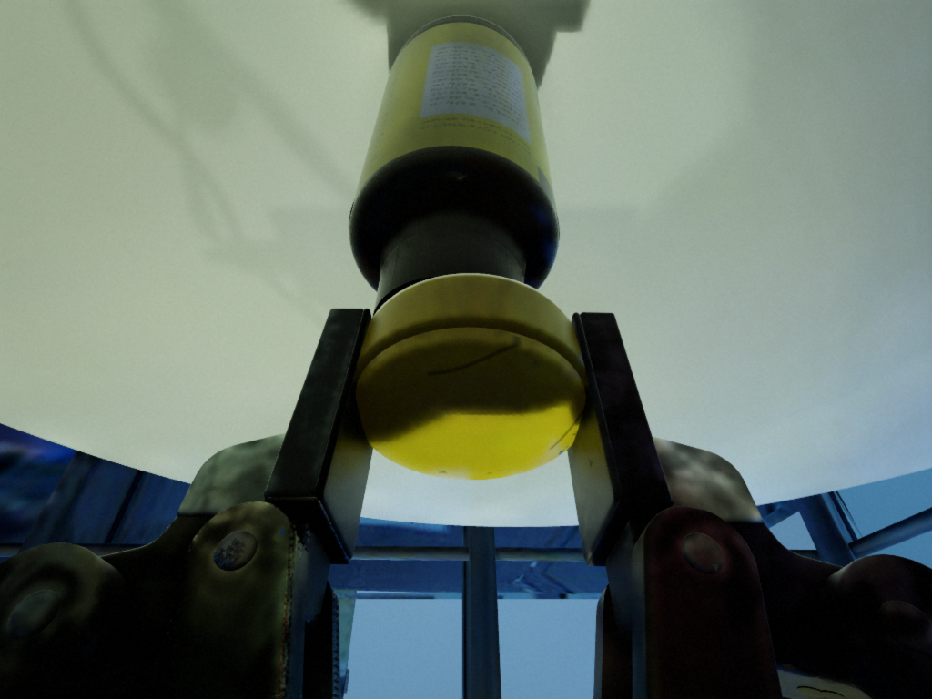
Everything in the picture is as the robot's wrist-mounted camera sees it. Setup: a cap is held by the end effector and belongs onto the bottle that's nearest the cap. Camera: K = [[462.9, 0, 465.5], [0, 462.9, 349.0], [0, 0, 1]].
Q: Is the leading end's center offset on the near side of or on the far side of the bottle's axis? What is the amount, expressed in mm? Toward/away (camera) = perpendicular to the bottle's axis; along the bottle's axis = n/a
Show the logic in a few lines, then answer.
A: Leading end at (470, 359), bottle at (449, 333)
Gap along the axis ≈ 8.6 mm
Pushed straight on, it lands at (470, 325)
Its miss has a component of 8.4 px to the near side
Scale that way ≈ 3.19 px/mm
Offset = 8.4 / 3.19 = 2.6 mm
Final answer: Near side, 2.6 mm

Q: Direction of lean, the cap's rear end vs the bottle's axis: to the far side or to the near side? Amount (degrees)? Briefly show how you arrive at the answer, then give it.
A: If it were straight, the cap would be seen about 54° from end-on
It's seen about 47° from end-on
Its rear end leans 54 - 47 = 7° to the near side, so its leading end points to the far side
Final answer: Near side, 7°

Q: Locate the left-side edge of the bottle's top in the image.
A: (371, 330)

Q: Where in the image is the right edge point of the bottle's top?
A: (527, 335)

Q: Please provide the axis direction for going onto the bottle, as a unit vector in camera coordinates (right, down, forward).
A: [0.01, -0.79, 0.61]

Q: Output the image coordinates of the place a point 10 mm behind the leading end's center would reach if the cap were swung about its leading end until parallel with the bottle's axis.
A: (470, 405)
